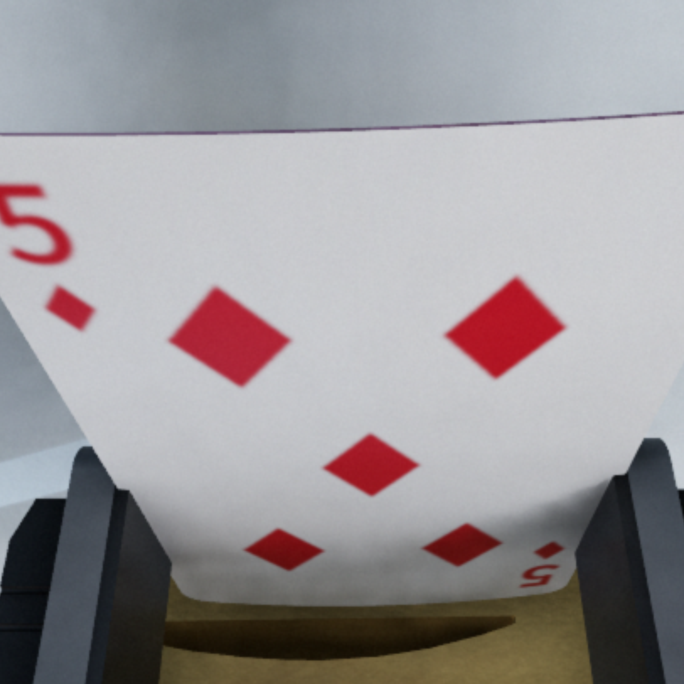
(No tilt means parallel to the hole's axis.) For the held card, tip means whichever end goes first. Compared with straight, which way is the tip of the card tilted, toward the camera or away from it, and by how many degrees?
Away from the camera, 3°

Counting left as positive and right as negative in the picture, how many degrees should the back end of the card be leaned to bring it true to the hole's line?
-2°

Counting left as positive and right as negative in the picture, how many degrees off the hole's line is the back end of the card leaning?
2°

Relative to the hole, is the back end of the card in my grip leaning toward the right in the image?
No

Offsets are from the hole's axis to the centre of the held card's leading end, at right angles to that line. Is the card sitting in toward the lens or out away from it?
out

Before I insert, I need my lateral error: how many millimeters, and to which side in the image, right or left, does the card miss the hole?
8.2 mm, right
